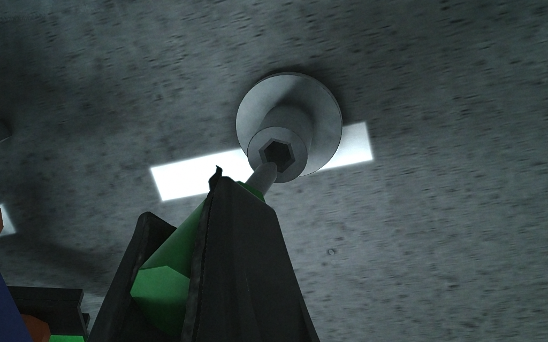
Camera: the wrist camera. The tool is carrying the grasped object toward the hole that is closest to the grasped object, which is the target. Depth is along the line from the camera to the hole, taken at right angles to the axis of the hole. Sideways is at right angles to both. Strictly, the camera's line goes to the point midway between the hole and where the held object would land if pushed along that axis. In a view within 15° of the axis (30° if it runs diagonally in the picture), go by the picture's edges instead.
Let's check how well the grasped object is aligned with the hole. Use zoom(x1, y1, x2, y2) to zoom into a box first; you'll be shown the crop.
zoom(200, 110, 300, 210)
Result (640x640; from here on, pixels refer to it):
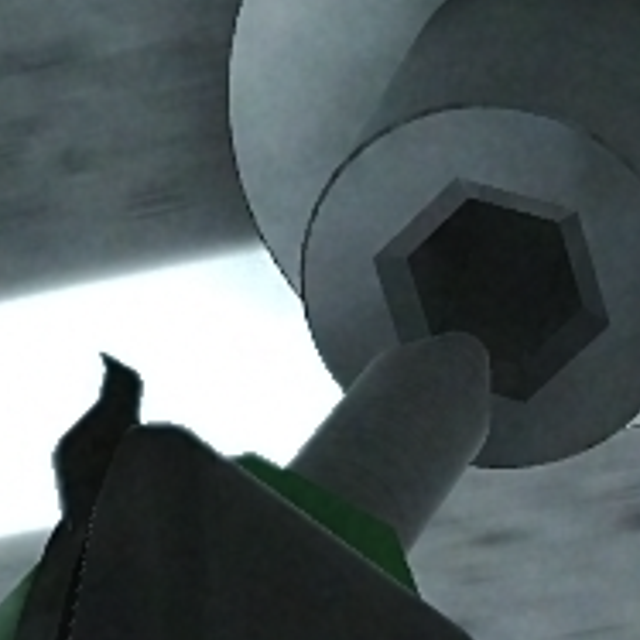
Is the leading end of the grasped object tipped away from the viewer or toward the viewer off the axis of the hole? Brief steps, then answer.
Leading end at (461, 357)
20 mm back along its center line: (342, 515)
If it were straight, that would be at (397, 516)
The difference has a component of 21.5 px away from the viewer
At about 19.55 px/mm, that's 21.5 / 19.55 = 1.1 mm
Its tail end leans asin(1.1 / 20) = 3° that way, so its leading end points toward the viewer
So: Toward
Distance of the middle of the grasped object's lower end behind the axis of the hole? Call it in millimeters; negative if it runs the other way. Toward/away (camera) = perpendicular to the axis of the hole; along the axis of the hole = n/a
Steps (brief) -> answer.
Leading end at (461, 357), hole at (491, 291)
Gap along the axis ≈ 12.4 mm
Pushed straight in, it lands at (494, 276)
Its miss has a component of 15.2 px toward the viewer
Scale that way ≈ 16.62 px/mm
Offset = 15.2 / 16.62 = 0.9 mm
So: -0.9
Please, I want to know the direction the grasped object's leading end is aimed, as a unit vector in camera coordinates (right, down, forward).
[0.27, -0.37, 0.89]
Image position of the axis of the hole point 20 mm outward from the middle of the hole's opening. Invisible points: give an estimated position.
(436, 429)
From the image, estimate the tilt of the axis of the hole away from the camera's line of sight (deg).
22
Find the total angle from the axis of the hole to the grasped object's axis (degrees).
8
